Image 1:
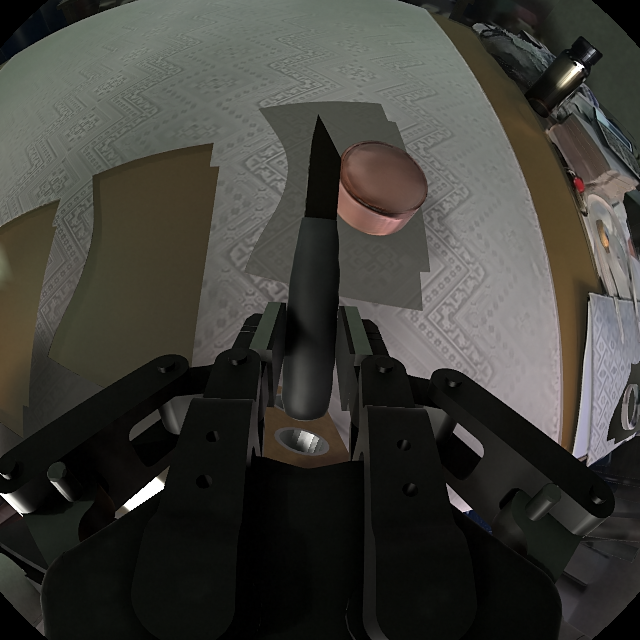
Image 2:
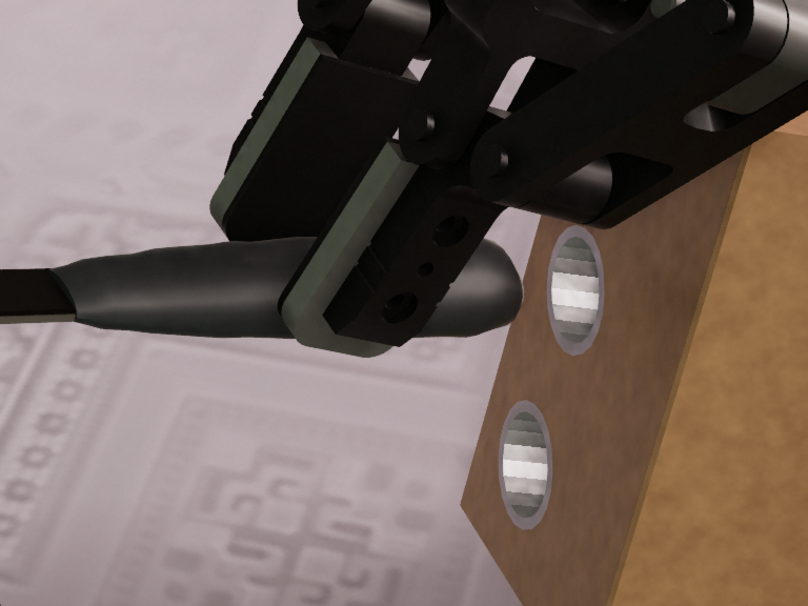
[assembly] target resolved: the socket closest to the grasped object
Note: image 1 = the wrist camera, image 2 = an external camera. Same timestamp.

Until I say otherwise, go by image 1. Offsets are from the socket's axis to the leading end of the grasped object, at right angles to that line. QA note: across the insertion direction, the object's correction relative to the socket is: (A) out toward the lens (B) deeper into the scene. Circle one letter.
B
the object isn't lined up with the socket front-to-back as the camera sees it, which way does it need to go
back, away from the camera
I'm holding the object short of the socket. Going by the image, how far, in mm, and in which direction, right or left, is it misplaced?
2.9 mm, left
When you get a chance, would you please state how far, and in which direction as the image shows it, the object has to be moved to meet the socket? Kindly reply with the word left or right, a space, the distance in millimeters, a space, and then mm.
right 2.9 mm
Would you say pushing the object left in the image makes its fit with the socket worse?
Yes
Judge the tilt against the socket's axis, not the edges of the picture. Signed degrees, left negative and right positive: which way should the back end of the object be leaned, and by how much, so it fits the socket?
+12.6°
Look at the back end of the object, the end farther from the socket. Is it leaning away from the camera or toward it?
Toward it
